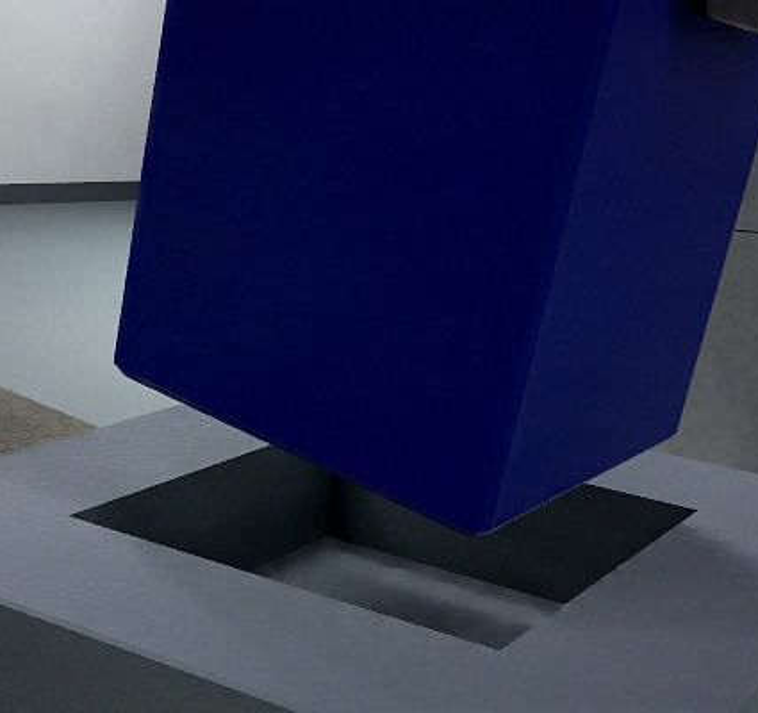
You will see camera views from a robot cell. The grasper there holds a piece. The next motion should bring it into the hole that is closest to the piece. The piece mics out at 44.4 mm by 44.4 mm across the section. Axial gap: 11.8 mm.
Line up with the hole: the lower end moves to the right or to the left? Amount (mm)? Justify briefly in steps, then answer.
Lower end at (406, 406), hole at (399, 513)
Gap along the axis ≈ 11.8 mm
Pushed straight in, it lands at (397, 512)
Its miss has a component of 1.8 px to the left
Scale that way ≈ 9.36 px/mm
Offset = 1.8 / 9.36 = 0.2 mm
Answer: 0.2 mm right
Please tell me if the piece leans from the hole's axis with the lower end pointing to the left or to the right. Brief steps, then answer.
Lower end at (406, 406)
30 mm back along its center line: (466, 127)
If it were straight, that would be at (428, 119)
The difference has a component of 38.1 px to the right
At about 10.03 px/mm, that's 38.1 / 10.03 = 3.8 mm
Its upper end leans asin(3.8 / 30) = 7° that way, so its lower end points to the left
Answer: Left
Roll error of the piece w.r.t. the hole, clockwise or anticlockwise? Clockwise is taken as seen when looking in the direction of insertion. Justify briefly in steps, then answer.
Across its lower end, its midline runs from (244, 337) to (591, 485)
Matched to the hole, that would run from (240, 338) to (595, 483)
So it's rolled about 2° clockwise
Answer: Clockwise
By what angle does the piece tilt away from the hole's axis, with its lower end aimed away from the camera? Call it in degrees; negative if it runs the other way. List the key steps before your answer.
If it were straight, the piece would be seen about 75° from end-on
It's seen about 70° from end-on
Its upper end leans 75 - 70 = 5° nearer to the camera, so its lower end points further from the camera
Answer: +5
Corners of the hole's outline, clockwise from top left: (64, 516), (333, 423), (700, 511), (500, 652)
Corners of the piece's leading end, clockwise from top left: (105, 370), (356, 311), (679, 438), (477, 545)
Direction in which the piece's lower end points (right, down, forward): [-0.19, 0.93, 0.32]
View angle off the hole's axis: 71°
